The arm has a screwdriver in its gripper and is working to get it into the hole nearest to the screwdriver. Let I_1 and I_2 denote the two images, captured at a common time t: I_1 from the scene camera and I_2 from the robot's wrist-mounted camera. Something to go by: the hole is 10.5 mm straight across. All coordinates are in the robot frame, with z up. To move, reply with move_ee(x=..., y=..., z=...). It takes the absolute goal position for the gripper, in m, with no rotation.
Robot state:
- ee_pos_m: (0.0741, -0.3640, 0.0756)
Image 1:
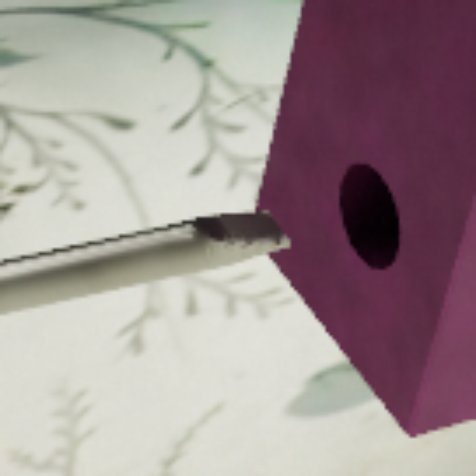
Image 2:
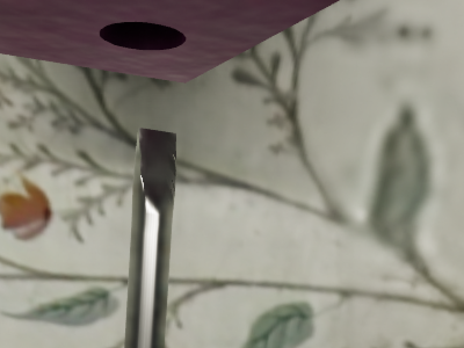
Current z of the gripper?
0.0756
